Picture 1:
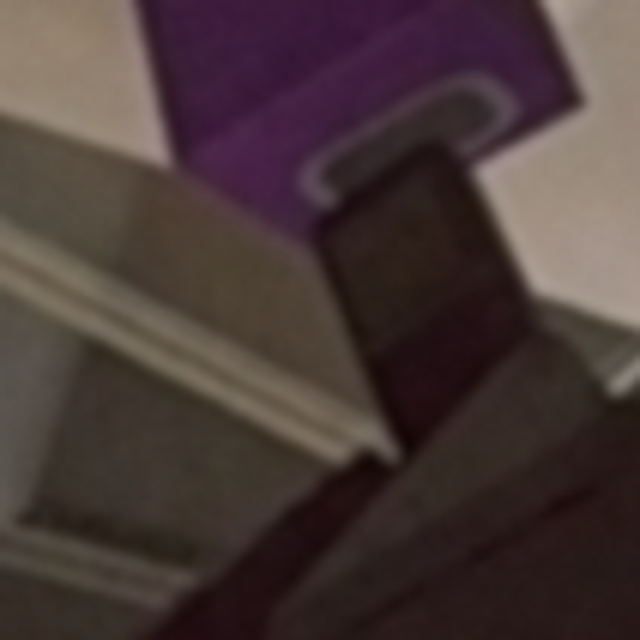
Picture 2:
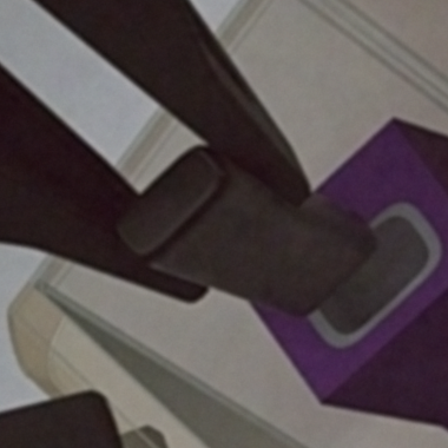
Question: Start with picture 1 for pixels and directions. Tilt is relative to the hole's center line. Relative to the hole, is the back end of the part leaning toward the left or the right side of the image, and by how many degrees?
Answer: Toward the right side, 5 degrees
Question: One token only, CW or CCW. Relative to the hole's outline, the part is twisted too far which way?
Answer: CCW
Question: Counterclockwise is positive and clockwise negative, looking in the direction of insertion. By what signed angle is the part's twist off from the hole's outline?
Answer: +2°
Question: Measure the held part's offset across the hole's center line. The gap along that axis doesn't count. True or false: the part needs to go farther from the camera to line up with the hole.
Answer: True
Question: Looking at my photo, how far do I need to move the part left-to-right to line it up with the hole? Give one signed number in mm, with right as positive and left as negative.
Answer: +4 mm
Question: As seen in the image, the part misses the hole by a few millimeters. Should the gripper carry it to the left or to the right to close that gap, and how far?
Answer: To the right, 4 mm
